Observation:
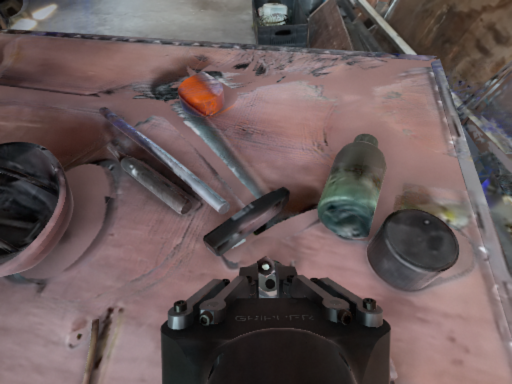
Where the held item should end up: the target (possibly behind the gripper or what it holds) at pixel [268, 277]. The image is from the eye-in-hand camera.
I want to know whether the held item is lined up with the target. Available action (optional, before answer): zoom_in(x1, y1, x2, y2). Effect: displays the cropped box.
zoom_in(210, 230, 310, 330)
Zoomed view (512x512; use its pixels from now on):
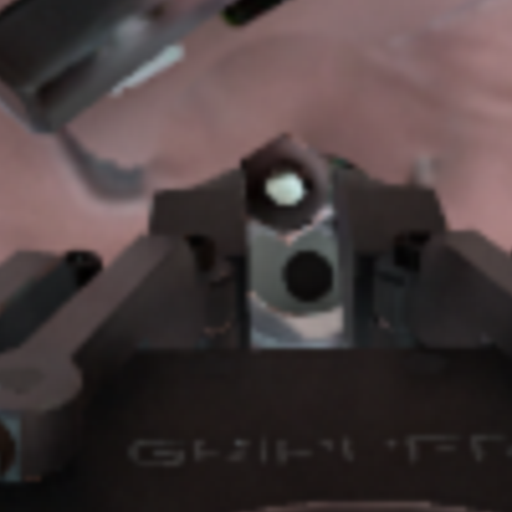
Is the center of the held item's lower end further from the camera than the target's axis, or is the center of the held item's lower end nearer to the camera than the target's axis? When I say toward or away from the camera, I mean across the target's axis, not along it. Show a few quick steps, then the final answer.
Bottom at x=284, y=192, target at x=301, y=245
Gap along the axis ≈ 33.9 mm
Pushed straight in, it lands at x=279, y=265
Its miss has a component of 22.4 px nearer to the camera
Scale that way ≈ 5.48 px/mm
Offset = 22.4 / 5.48 = 4.1 mm
So: Nearer
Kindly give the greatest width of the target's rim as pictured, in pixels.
141
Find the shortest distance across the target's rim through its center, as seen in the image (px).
136
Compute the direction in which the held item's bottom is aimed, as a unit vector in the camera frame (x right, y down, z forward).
[0.01, 0.37, 0.93]
